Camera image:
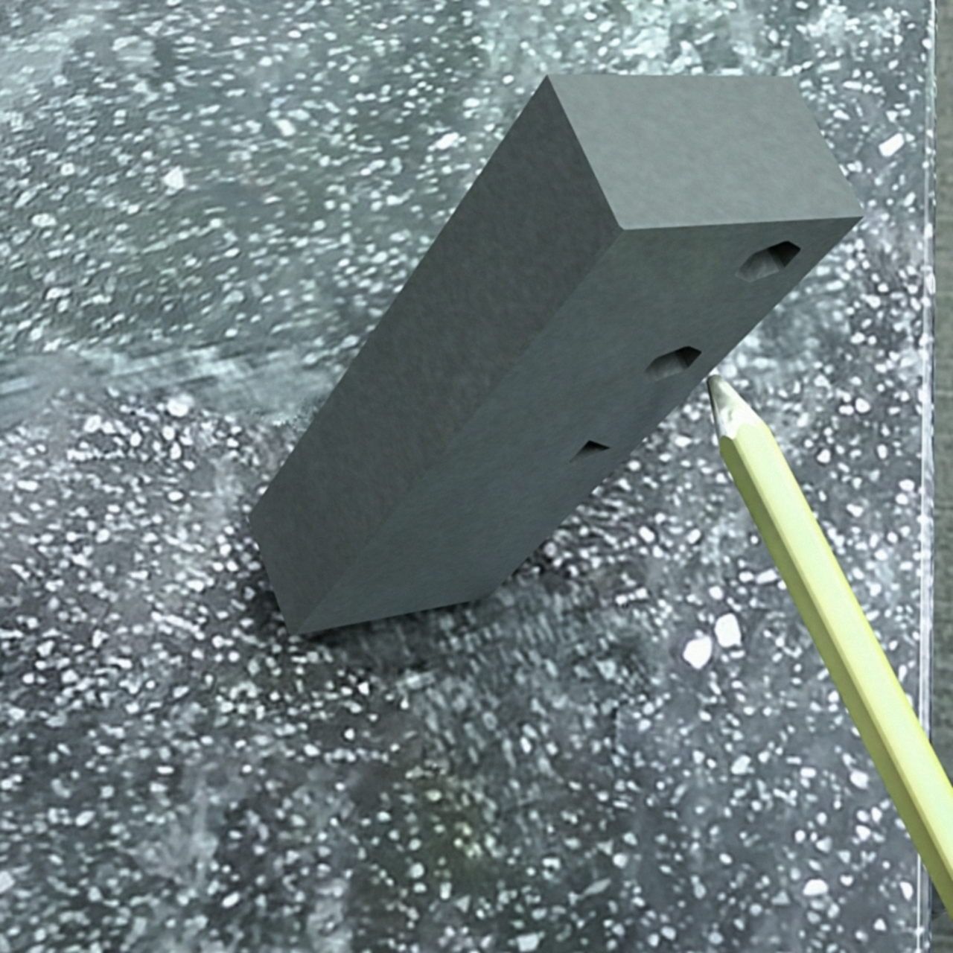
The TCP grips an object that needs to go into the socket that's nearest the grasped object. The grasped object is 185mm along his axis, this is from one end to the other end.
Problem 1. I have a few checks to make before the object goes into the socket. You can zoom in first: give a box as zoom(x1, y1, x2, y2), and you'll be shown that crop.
zoom(520, 220, 890, 590)
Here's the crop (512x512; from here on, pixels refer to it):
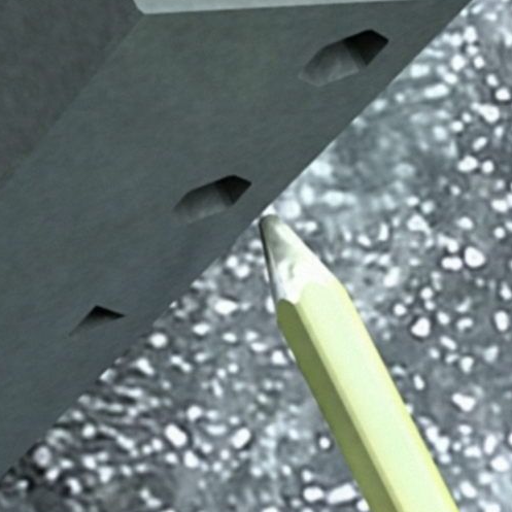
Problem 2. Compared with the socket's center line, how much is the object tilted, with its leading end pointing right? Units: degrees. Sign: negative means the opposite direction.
-0.9
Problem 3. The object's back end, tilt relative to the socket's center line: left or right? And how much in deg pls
0.9° right
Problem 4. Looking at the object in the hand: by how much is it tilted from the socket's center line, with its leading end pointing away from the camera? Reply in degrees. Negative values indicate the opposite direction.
-0.8
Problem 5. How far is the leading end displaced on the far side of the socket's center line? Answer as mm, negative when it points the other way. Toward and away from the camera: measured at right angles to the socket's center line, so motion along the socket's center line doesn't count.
-5
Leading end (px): [266, 217]
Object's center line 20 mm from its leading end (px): [345, 373]
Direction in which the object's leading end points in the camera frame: [-0.37, -0.86, 0.35]
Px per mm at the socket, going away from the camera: 3.2
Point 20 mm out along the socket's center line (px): [281, 351]
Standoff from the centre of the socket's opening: 7 mm
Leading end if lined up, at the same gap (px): [233, 249]
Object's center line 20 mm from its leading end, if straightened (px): [342, 374]
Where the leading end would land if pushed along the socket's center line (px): [242, 166]
